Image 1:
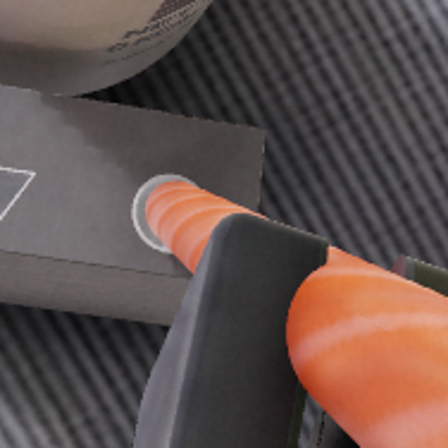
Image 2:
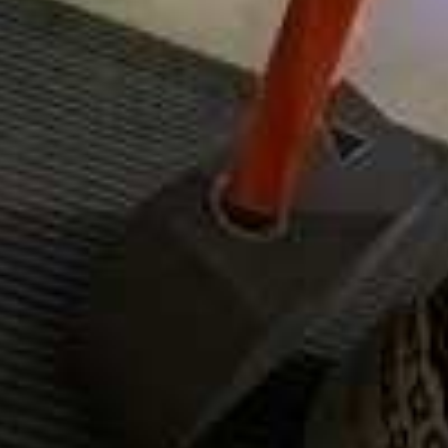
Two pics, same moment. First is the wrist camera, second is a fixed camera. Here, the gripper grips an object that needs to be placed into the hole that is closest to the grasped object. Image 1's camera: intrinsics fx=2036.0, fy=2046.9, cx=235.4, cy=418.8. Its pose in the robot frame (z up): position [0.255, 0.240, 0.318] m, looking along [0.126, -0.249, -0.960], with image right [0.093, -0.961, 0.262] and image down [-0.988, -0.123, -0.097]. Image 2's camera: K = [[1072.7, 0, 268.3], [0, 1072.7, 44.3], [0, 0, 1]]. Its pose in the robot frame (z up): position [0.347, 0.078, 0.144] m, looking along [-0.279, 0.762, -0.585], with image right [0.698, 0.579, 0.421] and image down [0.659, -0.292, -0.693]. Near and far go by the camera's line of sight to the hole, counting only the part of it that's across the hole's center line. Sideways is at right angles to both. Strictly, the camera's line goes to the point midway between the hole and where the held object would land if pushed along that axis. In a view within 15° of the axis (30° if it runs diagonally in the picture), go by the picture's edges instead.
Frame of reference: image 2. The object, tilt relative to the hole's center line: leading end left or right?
Right
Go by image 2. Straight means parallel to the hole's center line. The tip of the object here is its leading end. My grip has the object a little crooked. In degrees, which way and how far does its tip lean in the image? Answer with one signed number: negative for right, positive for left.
-12°
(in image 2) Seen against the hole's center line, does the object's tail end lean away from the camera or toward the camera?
Away
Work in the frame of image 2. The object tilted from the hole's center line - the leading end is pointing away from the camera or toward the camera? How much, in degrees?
Toward, 12°
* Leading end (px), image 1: (175, 211)
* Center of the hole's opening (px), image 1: (171, 213)
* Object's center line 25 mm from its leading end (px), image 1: (188, 220)
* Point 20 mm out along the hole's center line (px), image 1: (206, 183)
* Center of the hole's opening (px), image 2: (249, 205)
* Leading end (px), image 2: (254, 195)
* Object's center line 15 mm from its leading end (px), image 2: (289, 100)
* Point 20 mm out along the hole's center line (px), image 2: (315, 108)
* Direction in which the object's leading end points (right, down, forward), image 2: [-0.30, 0.87, 0.38]
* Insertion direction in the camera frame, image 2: [-0.42, 0.69, 0.59]
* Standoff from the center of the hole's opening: 2.0 mm
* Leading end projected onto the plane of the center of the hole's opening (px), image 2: (248, 204)
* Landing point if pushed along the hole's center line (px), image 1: (172, 214)
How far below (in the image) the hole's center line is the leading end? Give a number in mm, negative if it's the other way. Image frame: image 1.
+0.1
